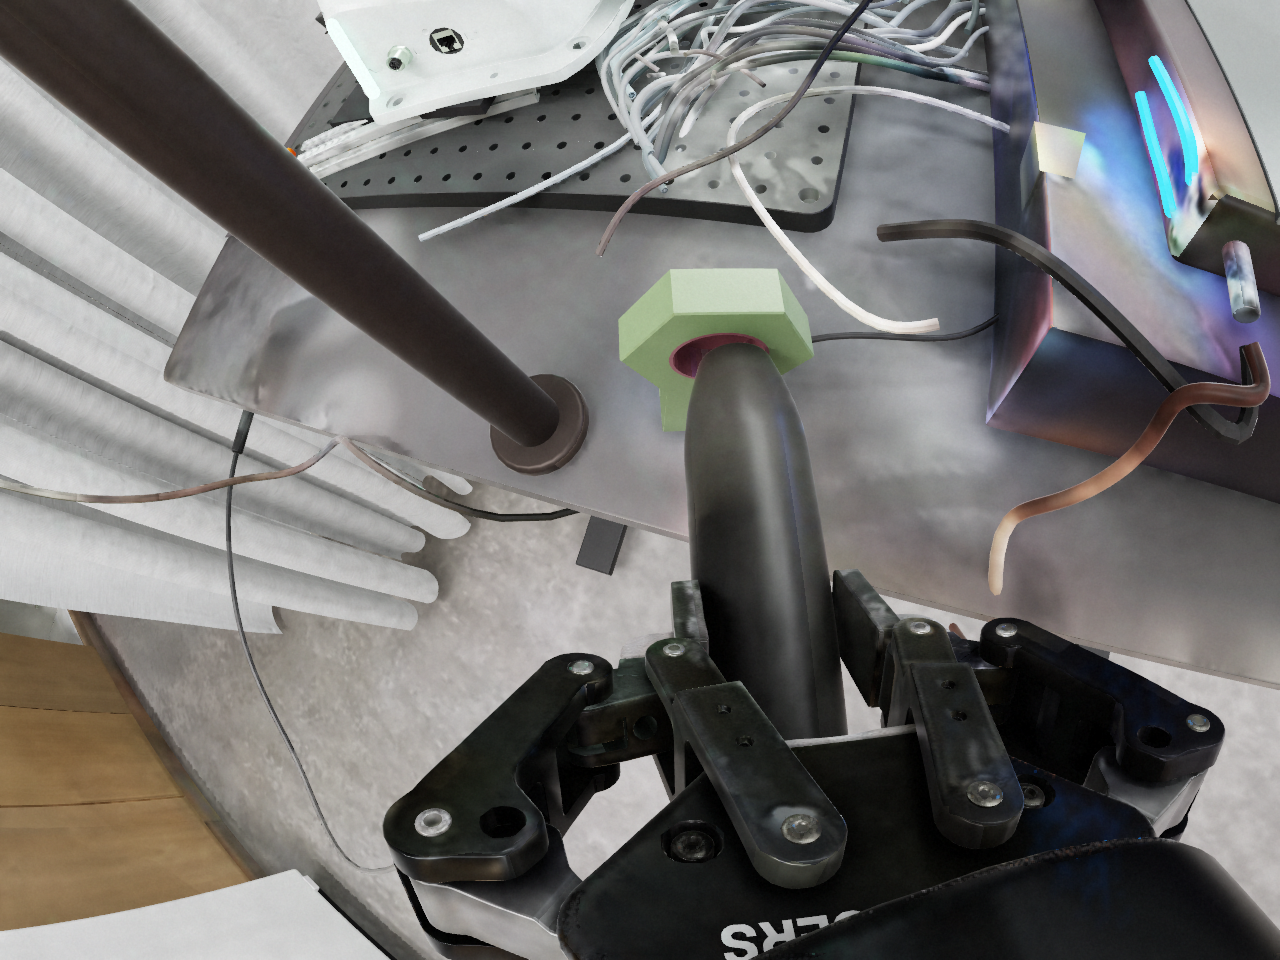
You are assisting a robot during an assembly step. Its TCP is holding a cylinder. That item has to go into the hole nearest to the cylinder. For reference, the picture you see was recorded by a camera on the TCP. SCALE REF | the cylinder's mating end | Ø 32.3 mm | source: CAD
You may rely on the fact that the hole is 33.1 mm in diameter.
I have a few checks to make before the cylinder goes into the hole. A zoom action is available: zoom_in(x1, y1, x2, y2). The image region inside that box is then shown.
zoom_in(480, 260, 950, 730)
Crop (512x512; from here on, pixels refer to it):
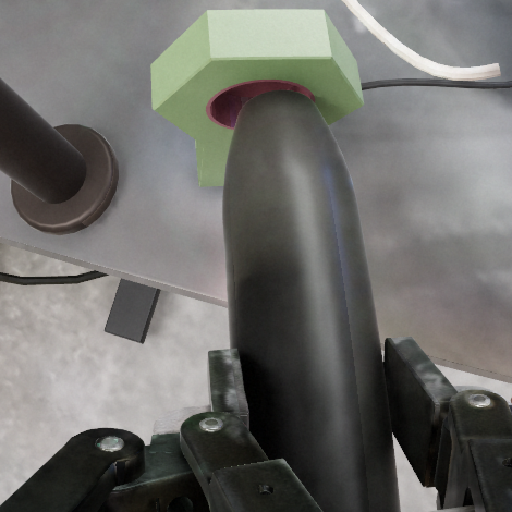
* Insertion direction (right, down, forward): [-0.04, -0.96, 0.28]
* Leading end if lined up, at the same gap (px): (261, 118)
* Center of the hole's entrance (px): (260, 107)
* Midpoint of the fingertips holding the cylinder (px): (308, 379)
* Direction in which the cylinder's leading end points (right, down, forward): [-0.02, -0.88, 0.47]

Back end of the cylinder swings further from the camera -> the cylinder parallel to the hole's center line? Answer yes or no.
Yes

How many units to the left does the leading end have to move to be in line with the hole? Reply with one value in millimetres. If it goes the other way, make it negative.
5.0

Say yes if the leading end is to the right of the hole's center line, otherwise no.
Yes

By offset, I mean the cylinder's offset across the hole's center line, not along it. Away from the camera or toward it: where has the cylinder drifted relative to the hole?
Toward it

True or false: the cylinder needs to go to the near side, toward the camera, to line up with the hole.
False

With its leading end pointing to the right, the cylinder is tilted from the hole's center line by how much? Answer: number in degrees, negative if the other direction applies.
-1

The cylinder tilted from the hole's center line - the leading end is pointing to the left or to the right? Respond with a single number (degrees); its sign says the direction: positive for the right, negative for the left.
-1
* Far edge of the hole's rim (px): (263, 129)
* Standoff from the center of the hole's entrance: 4.0 mm
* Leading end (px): (277, 113)
